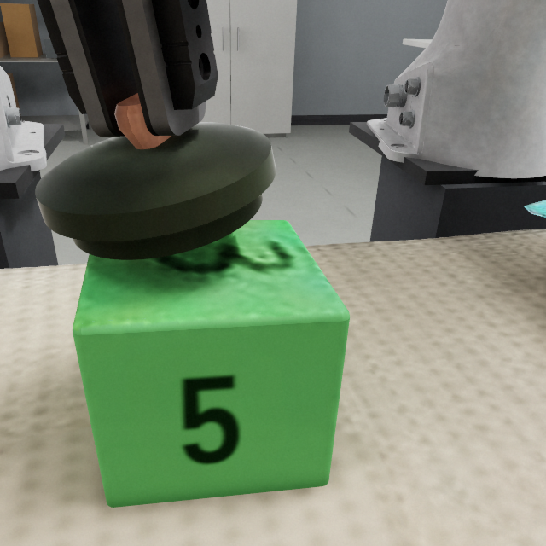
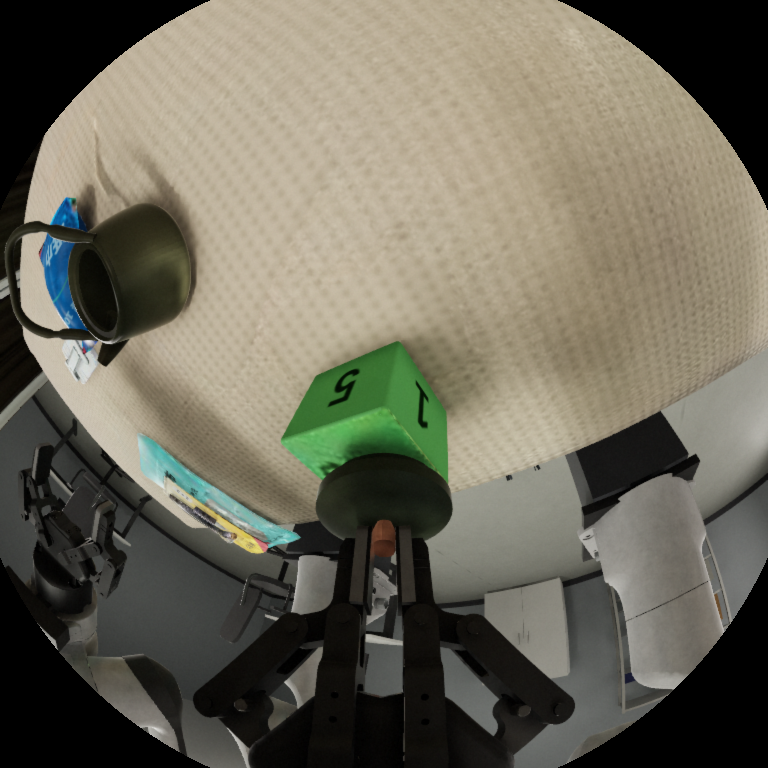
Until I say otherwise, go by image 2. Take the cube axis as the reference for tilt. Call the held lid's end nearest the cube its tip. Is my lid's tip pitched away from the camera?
Yes.
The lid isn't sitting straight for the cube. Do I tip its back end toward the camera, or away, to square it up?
Away
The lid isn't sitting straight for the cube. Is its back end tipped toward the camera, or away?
Toward
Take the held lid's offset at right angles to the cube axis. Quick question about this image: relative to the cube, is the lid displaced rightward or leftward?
It's displaced rightward.
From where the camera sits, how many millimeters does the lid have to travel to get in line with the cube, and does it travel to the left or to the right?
13.1 mm, to the left
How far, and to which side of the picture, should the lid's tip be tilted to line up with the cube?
5.9° to the right
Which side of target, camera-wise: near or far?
Far.
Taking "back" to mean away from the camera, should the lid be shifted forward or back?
forward
